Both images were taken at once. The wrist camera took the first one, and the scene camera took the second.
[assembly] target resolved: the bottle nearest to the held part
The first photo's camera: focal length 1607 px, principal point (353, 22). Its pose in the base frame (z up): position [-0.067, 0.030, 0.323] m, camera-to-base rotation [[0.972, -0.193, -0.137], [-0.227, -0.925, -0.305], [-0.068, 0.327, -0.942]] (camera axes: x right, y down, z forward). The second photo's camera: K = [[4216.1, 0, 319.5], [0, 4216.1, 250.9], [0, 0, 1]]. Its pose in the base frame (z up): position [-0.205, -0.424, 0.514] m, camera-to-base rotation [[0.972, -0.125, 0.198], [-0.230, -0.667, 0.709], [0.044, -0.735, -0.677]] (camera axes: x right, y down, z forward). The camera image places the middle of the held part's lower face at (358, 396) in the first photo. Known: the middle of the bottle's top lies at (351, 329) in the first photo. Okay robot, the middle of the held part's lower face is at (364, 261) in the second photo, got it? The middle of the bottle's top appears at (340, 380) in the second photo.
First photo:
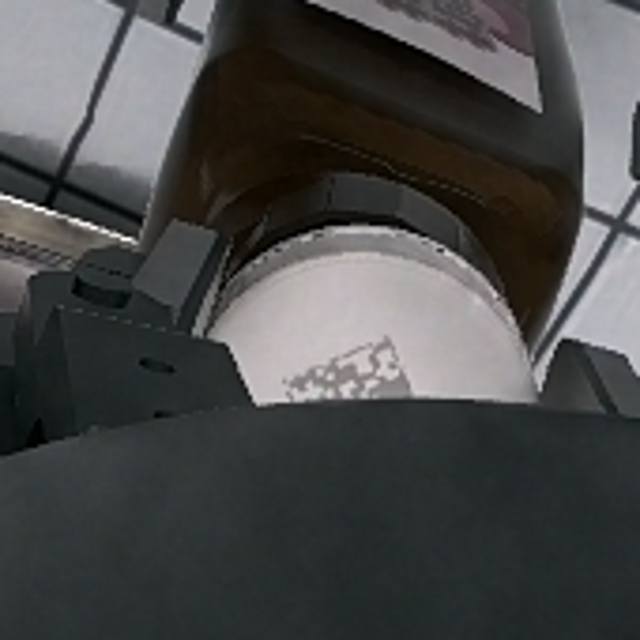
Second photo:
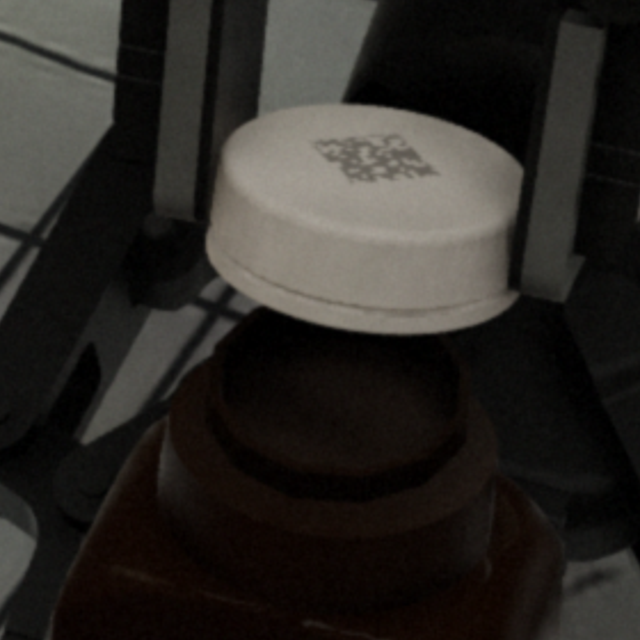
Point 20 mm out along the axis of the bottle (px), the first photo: (338, 420)
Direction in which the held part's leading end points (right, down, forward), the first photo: [-0.01, -0.04, 1.00]
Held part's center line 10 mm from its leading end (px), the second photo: (374, 187)
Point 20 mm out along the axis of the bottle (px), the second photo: (347, 262)
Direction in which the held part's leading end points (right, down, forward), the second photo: [-0.12, 0.90, 0.43]
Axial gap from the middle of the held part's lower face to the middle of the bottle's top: 18 mm
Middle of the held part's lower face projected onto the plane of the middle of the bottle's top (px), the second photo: (356, 369)
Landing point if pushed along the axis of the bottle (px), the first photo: (368, 315)
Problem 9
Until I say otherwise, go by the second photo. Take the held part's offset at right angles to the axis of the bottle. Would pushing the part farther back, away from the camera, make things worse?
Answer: Yes
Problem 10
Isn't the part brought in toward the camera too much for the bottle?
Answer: No
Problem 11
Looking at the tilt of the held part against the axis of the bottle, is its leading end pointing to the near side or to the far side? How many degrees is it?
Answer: Near side, 17°
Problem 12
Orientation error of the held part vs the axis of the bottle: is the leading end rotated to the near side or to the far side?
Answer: Near side
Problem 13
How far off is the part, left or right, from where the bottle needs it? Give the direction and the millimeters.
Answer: 2 mm right
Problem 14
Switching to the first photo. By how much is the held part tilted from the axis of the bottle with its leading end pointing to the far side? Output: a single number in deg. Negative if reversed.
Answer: 17
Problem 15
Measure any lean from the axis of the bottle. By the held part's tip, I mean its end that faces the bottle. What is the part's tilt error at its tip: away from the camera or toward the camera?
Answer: The tip is off by 17° away from the camera.
